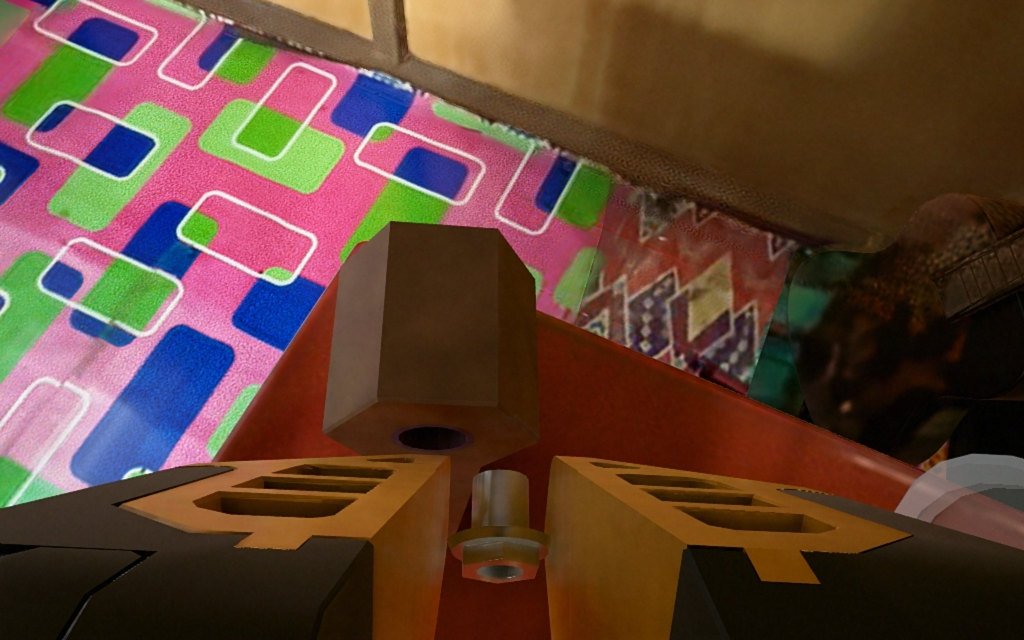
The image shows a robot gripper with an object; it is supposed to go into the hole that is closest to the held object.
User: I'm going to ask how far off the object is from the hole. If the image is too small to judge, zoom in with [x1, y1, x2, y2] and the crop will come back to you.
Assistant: [300, 280, 660, 640]
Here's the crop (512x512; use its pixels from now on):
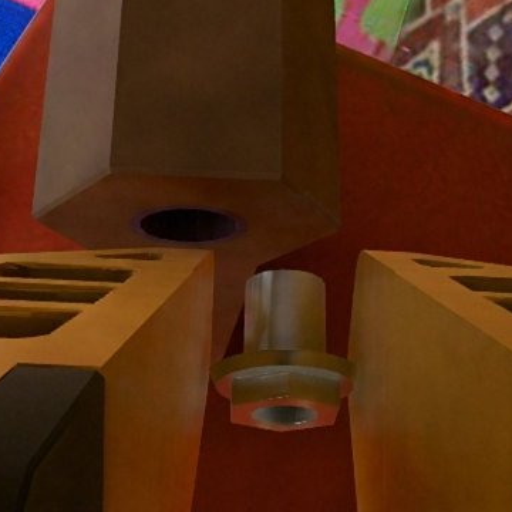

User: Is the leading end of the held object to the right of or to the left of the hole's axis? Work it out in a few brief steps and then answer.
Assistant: Leading end at [285, 285], hole at [188, 225]
Gap along the axis ≈ 6.1 mm
Pushed straight in, it lands at [285, 226]
Its miss has a component of 96.1 px to the right
Scale that way ≈ 9.75 px/mm
Offset = 96.1 / 9.75 = 9.9 mm
Final answer: right

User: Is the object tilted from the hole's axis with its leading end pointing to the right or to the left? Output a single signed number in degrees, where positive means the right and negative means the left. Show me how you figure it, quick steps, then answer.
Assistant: Leading end at [285, 285]
10 mm back along its center line: [284, 384]
If it were straight, that would be at [285, 386]
The difference has a component of 1.3 px to the left
At about 10.43 px/mm, that's 1.3 / 10.43 = 0.1 mm
Its rear end leans asin(0.1 / 10) = 1° that way, so its leading end points to the right
Final answer: +1

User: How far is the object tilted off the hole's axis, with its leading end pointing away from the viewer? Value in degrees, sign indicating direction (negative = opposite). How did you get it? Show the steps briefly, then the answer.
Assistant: If it were straight, the object would be seen about 73° from end-on
It's seen about 68° from end-on
Its rear end leans 73 - 68 = 5° toward the viewer, so its leading end points away from the viewer
Final answer: +5
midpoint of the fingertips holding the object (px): [286, 321]
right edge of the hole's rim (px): [238, 226]
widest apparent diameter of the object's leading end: 78 px
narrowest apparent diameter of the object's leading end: 30 px
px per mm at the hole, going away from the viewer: 3.3
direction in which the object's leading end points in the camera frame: [0.00, -0.84, 0.55]
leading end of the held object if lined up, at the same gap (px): [186, 284]
